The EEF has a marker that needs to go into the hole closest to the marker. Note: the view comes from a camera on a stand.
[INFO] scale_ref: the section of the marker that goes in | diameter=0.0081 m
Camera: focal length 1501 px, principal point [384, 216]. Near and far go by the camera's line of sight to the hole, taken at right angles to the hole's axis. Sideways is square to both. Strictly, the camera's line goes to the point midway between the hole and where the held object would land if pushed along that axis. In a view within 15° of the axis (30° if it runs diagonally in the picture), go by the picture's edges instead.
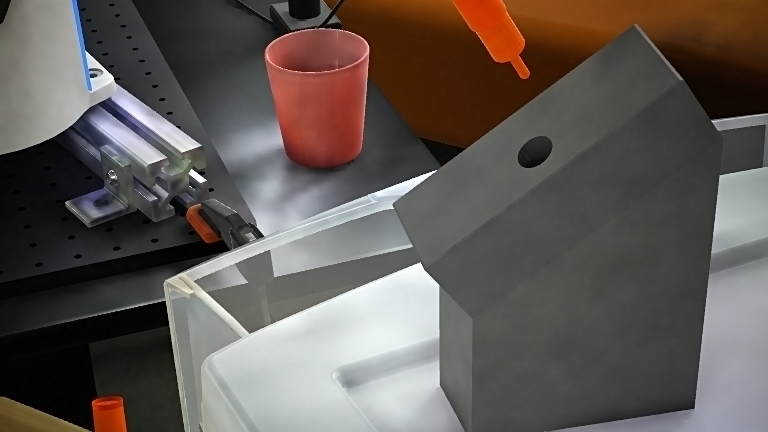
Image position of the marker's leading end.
[526, 77]
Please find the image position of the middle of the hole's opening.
[534, 151]
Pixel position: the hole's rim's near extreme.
[543, 162]
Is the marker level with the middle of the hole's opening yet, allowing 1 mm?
No
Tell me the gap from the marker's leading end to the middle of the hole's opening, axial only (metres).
0.018
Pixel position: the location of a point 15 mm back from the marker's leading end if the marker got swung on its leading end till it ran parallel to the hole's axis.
[494, 35]
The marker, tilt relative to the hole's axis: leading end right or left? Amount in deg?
4 degrees left
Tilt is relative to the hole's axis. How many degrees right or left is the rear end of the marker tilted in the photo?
4° right.
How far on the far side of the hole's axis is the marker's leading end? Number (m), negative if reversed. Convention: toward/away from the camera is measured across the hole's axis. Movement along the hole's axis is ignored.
+0.002
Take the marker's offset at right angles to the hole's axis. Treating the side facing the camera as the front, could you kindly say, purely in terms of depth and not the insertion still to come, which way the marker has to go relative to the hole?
Toward the front
